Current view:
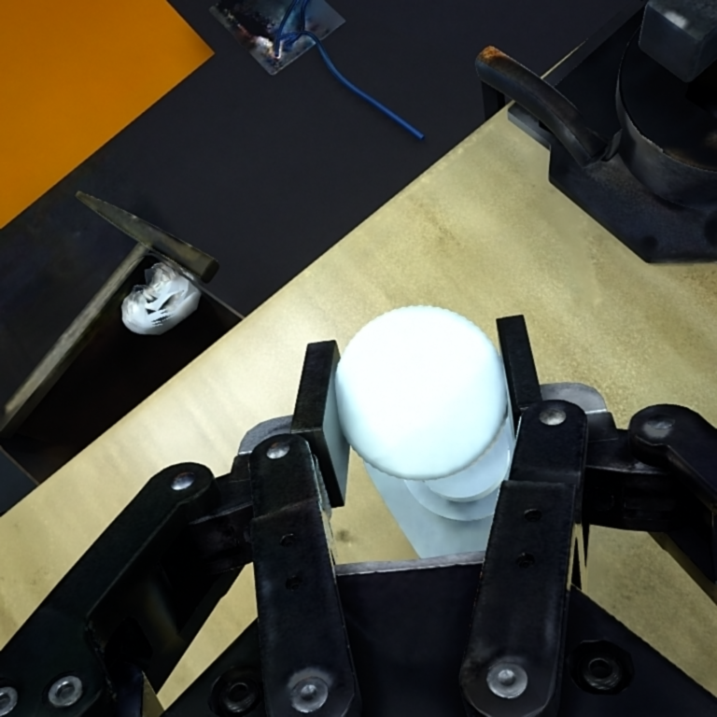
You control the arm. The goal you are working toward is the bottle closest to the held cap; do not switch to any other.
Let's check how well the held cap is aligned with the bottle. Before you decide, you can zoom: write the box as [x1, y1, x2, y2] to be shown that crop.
[280, 270, 570, 560]
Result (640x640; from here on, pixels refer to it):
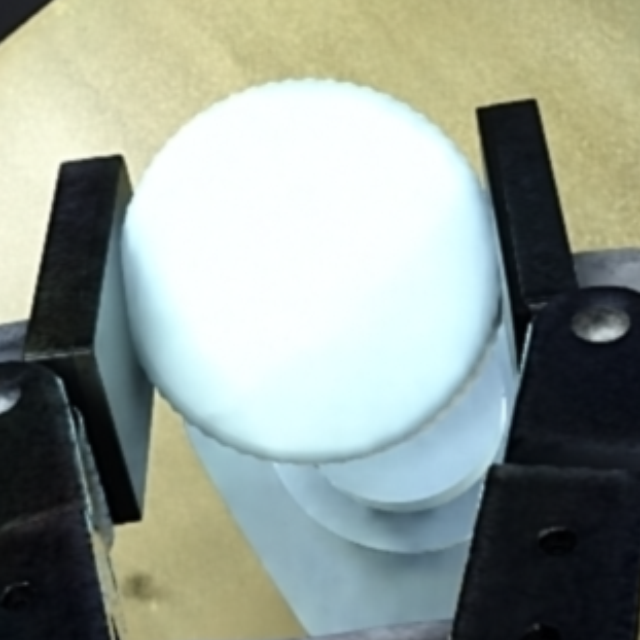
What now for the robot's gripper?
Swing the held cap's top 11° toward the top of the picture, pivoting on its bottom. Move the held cap 4.5 mm right and 7.4 mm toward the bottom of the picture. Then guide it straight on.
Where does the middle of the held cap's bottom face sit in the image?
(325,280)
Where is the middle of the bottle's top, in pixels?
(394,393)
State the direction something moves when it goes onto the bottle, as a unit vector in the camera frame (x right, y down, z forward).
[0.21, 0.29, 0.93]
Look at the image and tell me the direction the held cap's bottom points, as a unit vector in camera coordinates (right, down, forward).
[0.20, 0.10, 0.97]
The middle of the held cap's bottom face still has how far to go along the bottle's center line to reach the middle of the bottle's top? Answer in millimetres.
Can't tell exactly from nearly end-on: about 17 to 40 mm. A look from the side would settle it.
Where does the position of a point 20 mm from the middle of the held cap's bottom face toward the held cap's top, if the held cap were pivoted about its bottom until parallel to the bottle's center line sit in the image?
(300,233)
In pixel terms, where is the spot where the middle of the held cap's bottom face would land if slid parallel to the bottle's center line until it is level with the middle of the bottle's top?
(357,339)
